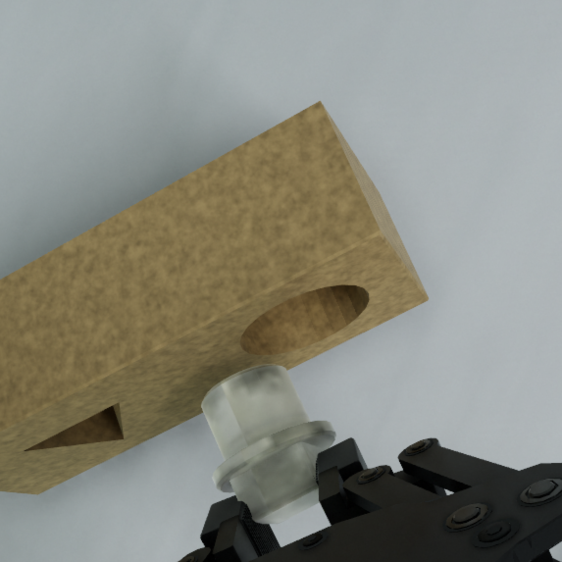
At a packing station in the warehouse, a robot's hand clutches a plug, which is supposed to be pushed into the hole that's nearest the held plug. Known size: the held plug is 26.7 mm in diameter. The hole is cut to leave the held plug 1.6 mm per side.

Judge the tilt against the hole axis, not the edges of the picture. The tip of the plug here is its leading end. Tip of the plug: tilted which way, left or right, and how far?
3° to the left
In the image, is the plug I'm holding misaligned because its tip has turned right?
No
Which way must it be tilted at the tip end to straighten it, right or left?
right
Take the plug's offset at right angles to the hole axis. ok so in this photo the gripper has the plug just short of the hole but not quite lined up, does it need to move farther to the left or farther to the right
farther to the right
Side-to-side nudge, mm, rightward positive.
17 mm
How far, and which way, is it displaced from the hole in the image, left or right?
17 mm left
